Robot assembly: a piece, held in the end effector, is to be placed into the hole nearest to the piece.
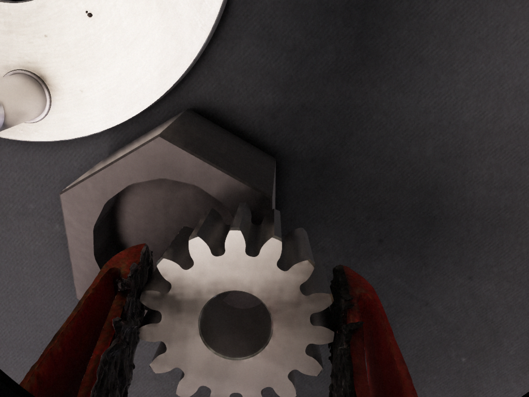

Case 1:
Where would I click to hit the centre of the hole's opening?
(168, 251)
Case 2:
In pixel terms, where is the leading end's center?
(243, 281)
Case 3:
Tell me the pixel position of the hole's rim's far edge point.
(150, 312)
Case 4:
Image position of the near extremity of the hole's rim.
(189, 183)
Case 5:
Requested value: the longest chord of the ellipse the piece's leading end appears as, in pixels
160 px
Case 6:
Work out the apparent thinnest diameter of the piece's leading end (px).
151 px
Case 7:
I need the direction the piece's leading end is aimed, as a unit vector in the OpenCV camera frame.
[0.02, -0.20, 0.98]
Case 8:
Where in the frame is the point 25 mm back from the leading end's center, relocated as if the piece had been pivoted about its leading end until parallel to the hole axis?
(232, 342)
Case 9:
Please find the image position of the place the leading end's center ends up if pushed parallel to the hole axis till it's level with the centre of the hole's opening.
(247, 258)
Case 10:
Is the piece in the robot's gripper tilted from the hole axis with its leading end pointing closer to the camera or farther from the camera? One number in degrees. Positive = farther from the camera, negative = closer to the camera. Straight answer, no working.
9
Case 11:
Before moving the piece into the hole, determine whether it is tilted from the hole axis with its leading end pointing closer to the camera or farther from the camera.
Farther
